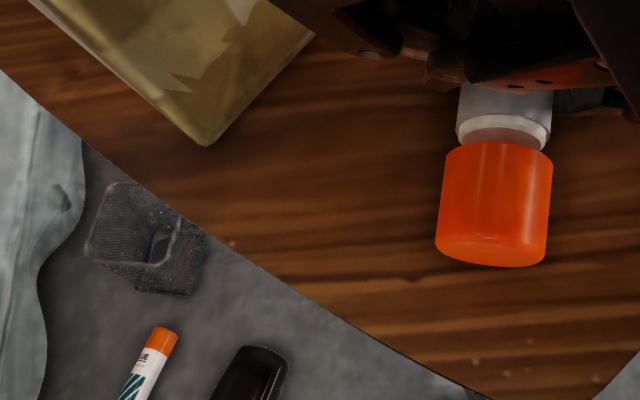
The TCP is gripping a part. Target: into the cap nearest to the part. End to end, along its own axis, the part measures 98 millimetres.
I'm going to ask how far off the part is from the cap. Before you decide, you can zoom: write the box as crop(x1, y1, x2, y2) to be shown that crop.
crop(360, 50, 570, 260)
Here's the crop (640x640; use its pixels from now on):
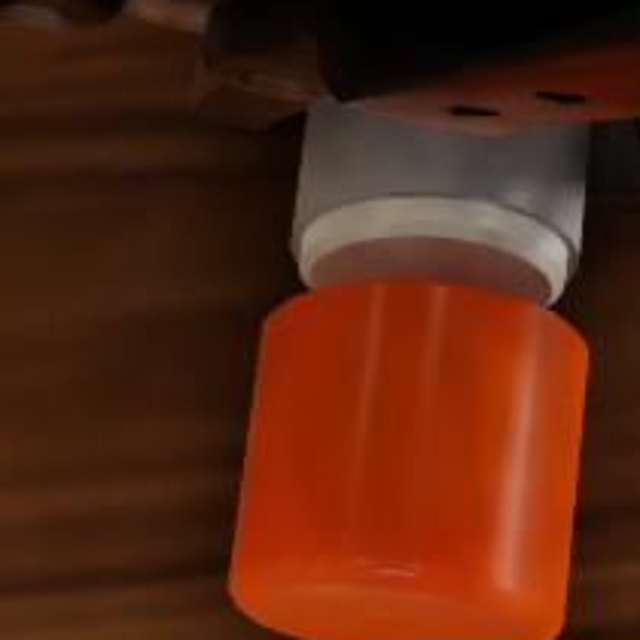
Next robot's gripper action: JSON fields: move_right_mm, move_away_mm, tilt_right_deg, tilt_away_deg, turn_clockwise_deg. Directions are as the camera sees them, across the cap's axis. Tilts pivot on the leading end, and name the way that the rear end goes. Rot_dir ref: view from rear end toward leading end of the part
{"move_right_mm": -0.1, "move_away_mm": 0.0, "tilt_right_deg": 0, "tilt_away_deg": -1, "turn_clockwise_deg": 0}
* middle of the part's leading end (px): [428, 289]
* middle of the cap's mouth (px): [420, 343]
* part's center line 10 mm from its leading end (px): [438, 186]
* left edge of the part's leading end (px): [296, 279]
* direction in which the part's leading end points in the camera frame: [-0.18, 0.94, -0.29]
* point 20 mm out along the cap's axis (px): [443, 135]
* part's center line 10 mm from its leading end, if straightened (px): [439, 185]
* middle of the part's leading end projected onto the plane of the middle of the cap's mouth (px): [422, 343]
